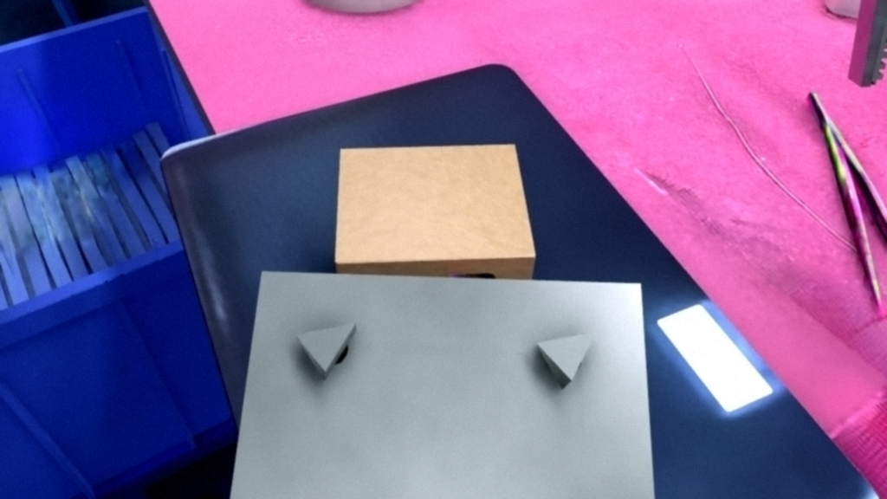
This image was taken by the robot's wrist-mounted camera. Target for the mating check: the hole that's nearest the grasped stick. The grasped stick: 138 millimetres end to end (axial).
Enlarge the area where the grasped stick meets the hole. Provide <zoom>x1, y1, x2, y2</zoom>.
<zoom>390, 220, 520, 350</zoom>
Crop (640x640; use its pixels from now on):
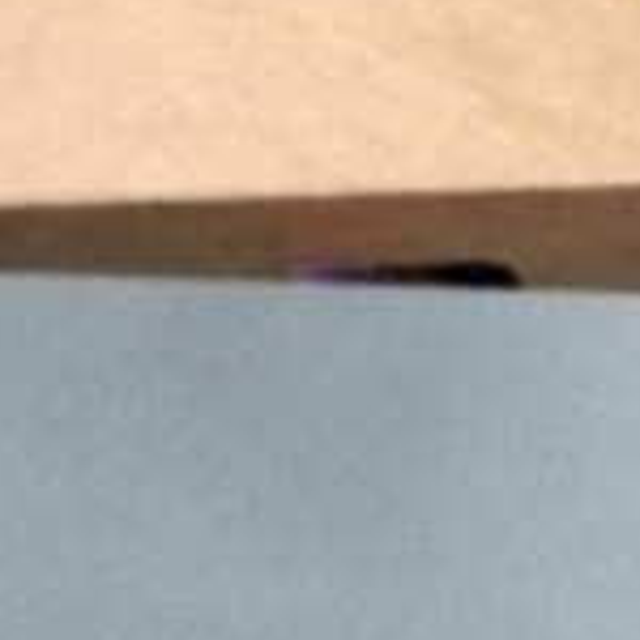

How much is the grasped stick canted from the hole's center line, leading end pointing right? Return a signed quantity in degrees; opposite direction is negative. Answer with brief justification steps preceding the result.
Leading end at [344, 273]
10 mm back along its center line: [340, 386]
If it were straight, that would be at [357, 404]
The difference has a component of 14.3 px left
At about 17.06 px/mm, that's 14.3 / 17.06 = 0.8 mm
Its tail end leans asin(0.8 / 10) = 5° that way, so its leading end points right
=> 5

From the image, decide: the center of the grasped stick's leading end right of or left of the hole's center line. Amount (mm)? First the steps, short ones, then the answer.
Leading end at [344, 273], hole at [428, 311]
Gap along the axis ≈ 0.5 mm
Pushed straight in, it lands at [344, 267]
Its miss has a component of 78.7 px left
Scale that way ≈ 16.36 px/mm
Offset = 78.7 / 16.36 = 4.8 mm
=> 4.8 mm left

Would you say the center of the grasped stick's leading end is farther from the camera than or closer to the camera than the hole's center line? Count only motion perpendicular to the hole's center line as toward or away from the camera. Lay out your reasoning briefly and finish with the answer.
Leading end at [344, 273], hole at [428, 311]
Gap along the axis ≈ 0.5 mm
Pushed straight in, it lands at [344, 267]
Its miss has a component of 52.6 px closer to the camera
Scale that way ≈ 10.29 px/mm
Offset = 52.6 / 10.29 = 5.1 mm
=> Closer

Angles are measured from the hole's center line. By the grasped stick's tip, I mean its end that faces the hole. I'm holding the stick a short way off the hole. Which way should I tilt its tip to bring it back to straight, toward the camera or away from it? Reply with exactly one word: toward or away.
toward

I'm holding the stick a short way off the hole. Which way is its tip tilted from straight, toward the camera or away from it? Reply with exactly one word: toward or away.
away

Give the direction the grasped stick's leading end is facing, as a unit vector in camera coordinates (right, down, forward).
[0.04, -0.63, 0.77]
